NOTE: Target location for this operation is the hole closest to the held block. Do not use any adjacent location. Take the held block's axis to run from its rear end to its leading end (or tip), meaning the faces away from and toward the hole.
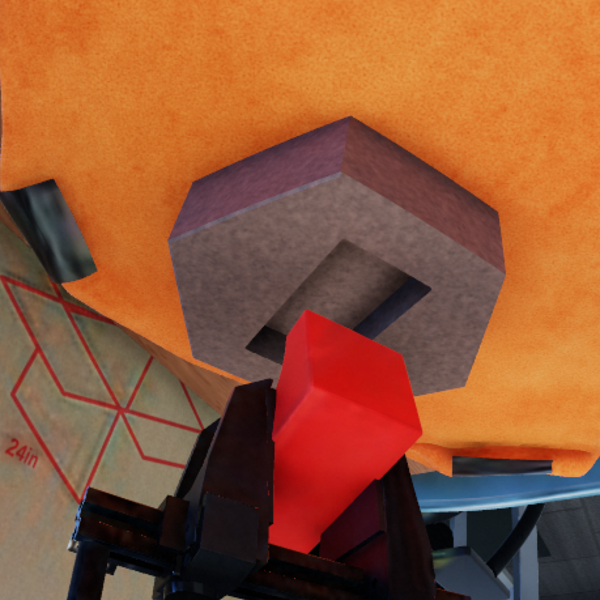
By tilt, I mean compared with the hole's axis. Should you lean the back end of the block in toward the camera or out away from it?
away

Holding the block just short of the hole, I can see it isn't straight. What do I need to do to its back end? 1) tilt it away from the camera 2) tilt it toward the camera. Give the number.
1

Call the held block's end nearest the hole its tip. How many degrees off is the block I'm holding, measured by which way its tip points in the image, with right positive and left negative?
-8°

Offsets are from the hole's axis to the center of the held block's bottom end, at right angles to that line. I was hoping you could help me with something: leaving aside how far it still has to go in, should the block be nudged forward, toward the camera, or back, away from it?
forward

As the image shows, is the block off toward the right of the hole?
No

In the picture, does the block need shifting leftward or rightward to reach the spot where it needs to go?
It needs shifting rightward.

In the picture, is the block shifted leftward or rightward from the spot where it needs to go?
It's shifted leftward.
